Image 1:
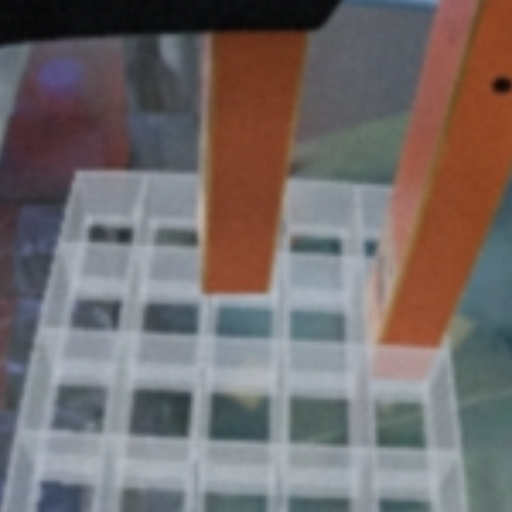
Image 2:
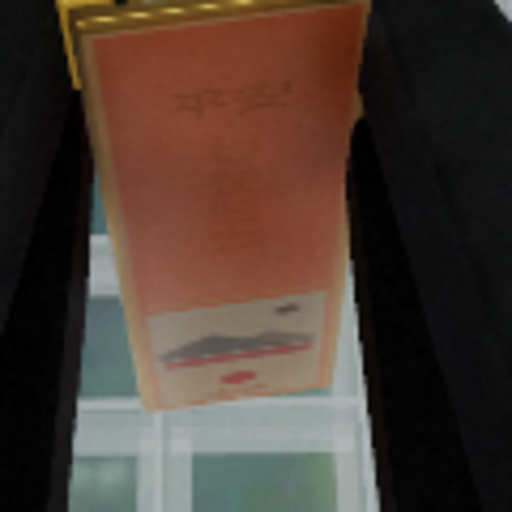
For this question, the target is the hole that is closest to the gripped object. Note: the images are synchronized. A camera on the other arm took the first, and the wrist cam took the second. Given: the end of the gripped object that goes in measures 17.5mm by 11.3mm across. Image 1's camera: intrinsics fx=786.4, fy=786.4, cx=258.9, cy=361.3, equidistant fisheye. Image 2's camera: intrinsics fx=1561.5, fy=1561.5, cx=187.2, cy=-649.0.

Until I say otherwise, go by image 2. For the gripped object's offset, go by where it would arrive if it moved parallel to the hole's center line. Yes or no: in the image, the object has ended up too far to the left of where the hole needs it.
Yes
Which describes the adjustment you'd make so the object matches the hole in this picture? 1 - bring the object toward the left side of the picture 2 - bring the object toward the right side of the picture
2
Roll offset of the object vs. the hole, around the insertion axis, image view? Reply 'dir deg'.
ccw 7
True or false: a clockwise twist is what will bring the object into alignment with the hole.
True
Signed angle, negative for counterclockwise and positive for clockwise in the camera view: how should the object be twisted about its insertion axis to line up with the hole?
7°
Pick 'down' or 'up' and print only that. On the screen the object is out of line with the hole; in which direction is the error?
down
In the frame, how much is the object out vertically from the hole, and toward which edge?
3 mm, toward the bottom edge
